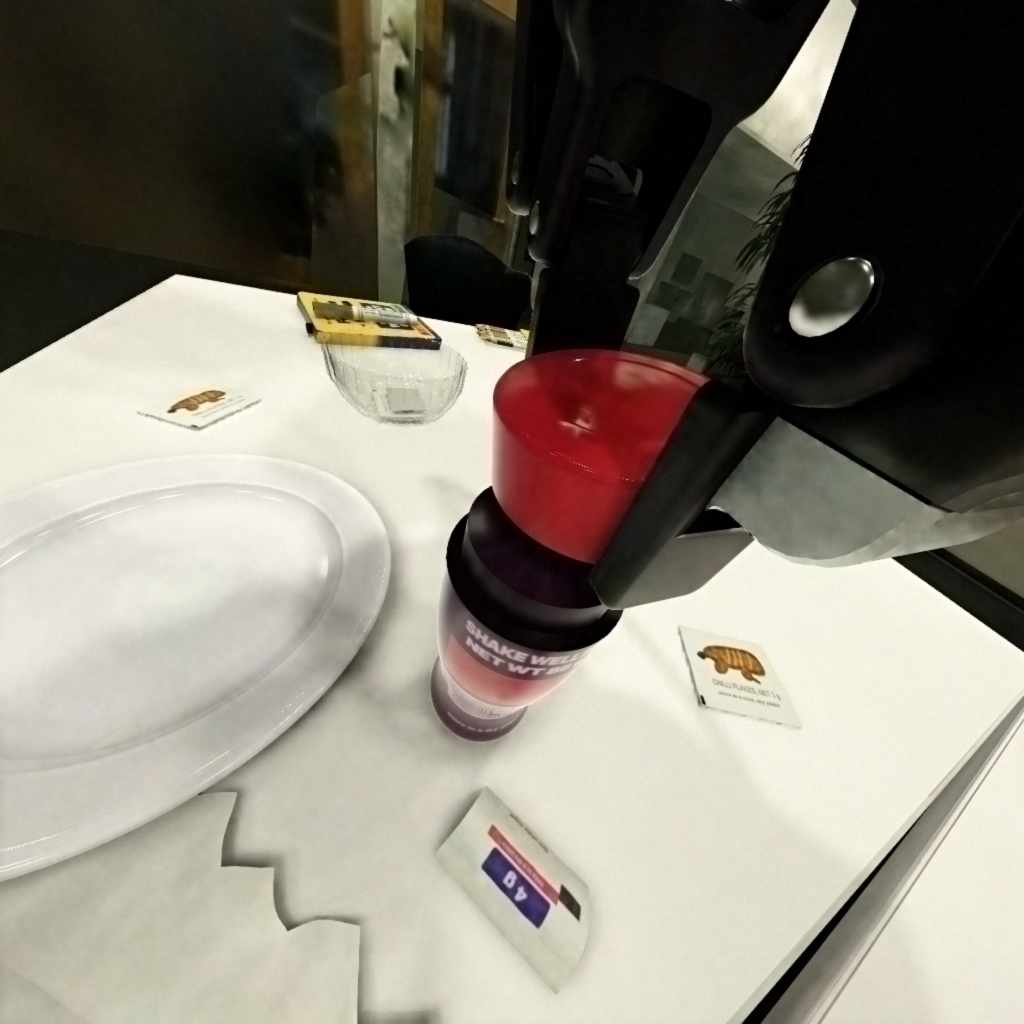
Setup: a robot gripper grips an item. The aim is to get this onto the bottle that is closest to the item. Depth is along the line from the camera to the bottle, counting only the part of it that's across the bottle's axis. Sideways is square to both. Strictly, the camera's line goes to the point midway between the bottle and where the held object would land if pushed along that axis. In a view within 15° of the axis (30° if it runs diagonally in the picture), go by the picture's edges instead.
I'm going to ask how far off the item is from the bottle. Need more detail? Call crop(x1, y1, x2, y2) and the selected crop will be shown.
crop(390, 300, 750, 660)
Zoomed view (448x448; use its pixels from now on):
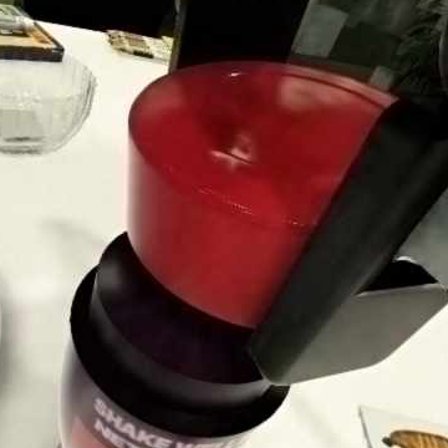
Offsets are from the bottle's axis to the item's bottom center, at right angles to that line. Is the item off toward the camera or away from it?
away
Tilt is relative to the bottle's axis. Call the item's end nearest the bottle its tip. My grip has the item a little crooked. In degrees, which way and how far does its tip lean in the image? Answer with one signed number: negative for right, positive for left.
-7.0°
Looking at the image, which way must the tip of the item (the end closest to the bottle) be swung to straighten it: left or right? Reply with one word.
left
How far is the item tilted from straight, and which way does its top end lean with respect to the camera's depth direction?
8.4 degrees, top end toward the camera
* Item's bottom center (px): x=257, y=221
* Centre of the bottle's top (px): x=202, y=287
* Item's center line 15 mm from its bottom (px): x=282, y=150
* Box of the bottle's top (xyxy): [96, 220, 303, 384]
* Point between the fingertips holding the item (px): x=237, y=248
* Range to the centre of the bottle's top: 7.7 cm
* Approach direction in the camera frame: [-0.23, 0.71, 0.66]
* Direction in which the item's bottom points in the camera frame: [-0.06, 0.68, 0.73]
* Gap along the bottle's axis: 14 mm
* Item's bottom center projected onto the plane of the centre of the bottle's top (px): x=230, y=274
